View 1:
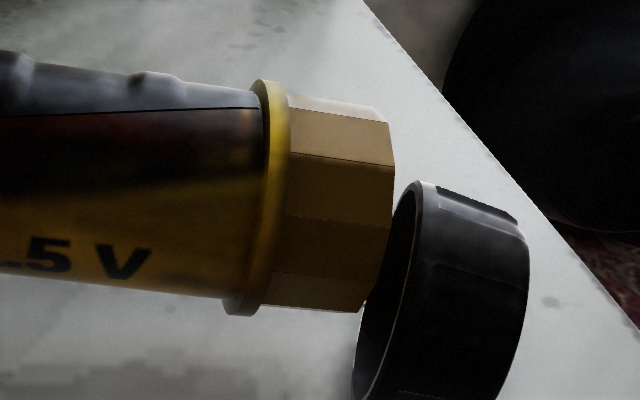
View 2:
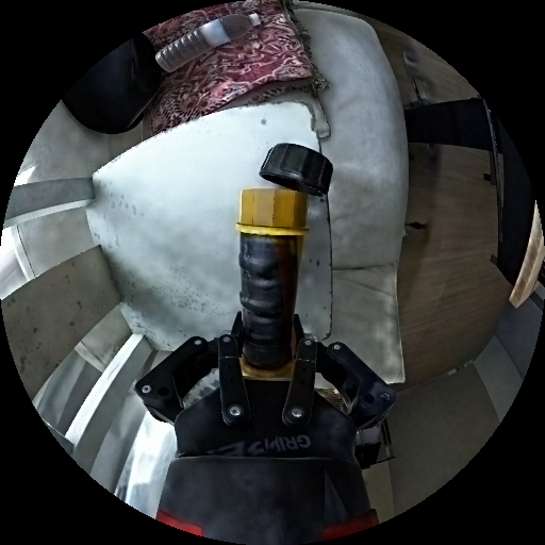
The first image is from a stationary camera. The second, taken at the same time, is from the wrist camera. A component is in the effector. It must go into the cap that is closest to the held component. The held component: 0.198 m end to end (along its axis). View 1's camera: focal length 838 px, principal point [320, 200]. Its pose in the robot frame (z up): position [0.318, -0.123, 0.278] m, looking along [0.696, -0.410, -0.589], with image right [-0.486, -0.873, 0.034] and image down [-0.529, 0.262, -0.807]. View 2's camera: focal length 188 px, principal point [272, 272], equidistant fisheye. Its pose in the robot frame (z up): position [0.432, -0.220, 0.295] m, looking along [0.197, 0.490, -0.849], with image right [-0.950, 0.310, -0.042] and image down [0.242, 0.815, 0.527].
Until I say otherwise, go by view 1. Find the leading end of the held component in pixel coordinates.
[357, 211]
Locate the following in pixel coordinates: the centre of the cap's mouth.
[383, 293]
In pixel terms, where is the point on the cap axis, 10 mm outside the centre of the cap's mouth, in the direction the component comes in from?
[339, 282]
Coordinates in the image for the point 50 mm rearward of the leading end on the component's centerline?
[126, 182]
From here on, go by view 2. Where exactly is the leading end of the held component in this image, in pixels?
[274, 192]
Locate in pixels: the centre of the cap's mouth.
[292, 185]
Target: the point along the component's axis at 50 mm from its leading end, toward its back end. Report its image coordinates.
[270, 263]
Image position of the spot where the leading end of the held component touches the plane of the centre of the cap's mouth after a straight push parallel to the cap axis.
[279, 178]
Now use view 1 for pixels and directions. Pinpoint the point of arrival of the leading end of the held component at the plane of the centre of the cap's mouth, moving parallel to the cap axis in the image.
[400, 223]
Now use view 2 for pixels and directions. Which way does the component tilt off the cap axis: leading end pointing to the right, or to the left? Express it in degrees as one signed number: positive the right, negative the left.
-15
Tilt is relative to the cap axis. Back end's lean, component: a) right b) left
a
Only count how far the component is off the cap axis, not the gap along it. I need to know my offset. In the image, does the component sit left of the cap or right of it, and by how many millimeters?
Left of it, 10.1 mm
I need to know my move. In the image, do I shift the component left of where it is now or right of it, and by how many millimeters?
Right of it, 10.1 mm
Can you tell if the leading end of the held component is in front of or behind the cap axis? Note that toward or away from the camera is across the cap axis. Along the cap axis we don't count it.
in front
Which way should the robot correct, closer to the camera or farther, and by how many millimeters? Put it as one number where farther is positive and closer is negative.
+12.5 mm
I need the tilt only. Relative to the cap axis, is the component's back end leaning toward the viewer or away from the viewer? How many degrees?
0°
